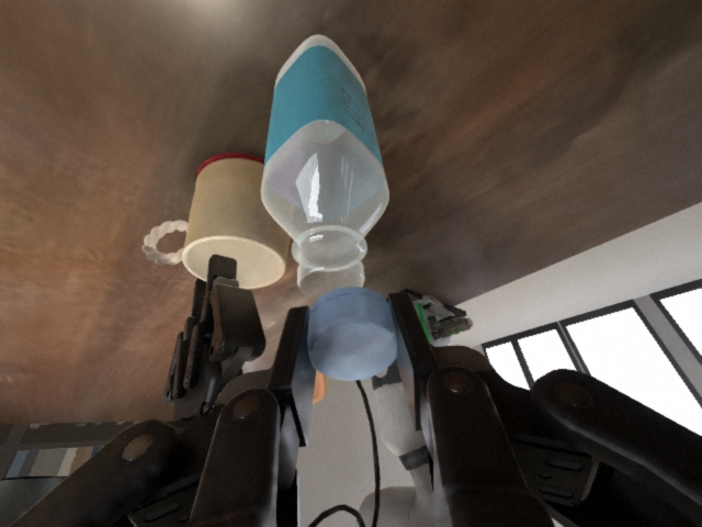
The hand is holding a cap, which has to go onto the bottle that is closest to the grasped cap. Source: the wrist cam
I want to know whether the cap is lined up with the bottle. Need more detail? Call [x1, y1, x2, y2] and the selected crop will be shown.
[260, 230, 420, 390]
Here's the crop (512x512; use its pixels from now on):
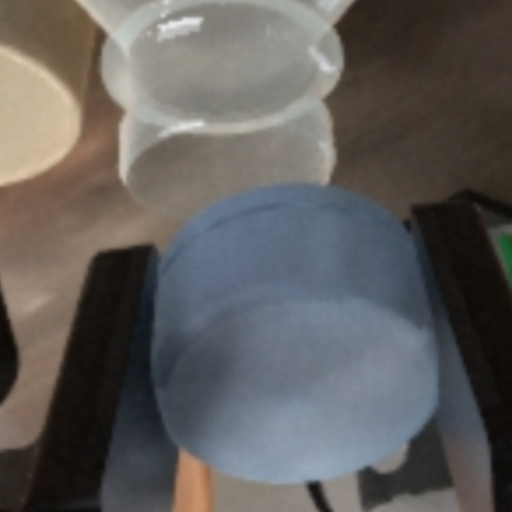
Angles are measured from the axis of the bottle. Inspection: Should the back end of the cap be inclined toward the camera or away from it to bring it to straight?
The back end should be inclined 24° away from the camera.
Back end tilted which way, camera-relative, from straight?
Toward the camera.
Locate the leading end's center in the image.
(289, 286)
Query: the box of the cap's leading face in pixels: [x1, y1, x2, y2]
[154, 179, 422, 377]
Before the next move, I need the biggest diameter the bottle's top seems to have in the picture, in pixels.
216 px
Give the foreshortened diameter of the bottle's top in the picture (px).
104 px
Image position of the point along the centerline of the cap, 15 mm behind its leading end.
(299, 391)
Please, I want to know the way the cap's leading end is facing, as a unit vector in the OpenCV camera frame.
[-0.07, -0.54, 0.84]
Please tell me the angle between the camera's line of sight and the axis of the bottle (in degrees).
61 degrees
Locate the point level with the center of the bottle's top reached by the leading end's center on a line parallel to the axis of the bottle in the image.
(279, 171)
